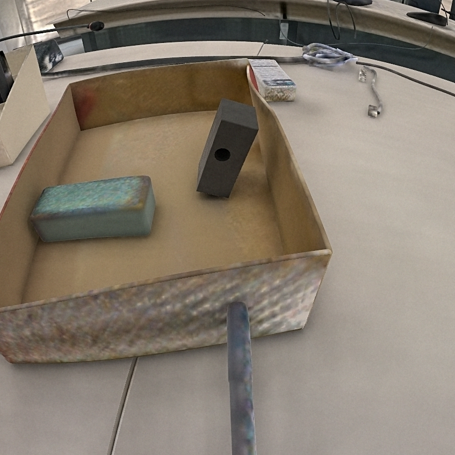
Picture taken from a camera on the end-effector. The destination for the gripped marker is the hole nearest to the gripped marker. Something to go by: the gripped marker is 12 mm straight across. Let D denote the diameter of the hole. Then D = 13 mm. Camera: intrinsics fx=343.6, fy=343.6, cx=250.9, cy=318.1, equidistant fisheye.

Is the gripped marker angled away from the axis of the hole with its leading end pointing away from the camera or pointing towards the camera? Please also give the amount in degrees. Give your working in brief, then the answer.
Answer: If it were straight, the gripped marker would be seen about 58° from end-on
It's seen about 57° from end-on
Its back end leans 58 - 57 = 1° towards the camera, so its leading end points away from the camera
So: Away, 1°

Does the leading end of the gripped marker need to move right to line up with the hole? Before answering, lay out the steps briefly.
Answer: Leading end at [237, 305], hole at [222, 154]
Gap along the axis ≈ 140.1 mm
Pushed straight in, it lands at [232, 158]
Its miss has a component of 9.6 px right
Scale that way ≈ 1.25 px/mm
Offset = 9.6 / 1.25 = 7.7 mm
So: No

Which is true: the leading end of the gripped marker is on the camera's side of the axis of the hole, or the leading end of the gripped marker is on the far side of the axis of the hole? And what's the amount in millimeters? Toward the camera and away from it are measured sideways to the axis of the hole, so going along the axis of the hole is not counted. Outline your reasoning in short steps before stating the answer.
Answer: Leading end at [237, 305], hole at [222, 154]
Gap along the axis ≈ 140.1 mm
Pushed straight in, it lands at [232, 158]
Its miss has a component of 4.2 px away from the camera
Scale that way ≈ 1.01 px/mm
Offset = 4.2 / 1.01 = 4.2 mm
So: Far side, 4.2 mm
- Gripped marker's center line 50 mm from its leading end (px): [241, 394]
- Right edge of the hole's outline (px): [230, 154]
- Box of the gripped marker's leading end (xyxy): [227, 299, 247, 310]
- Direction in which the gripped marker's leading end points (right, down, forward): [-0.06, -0.86, 0.51]
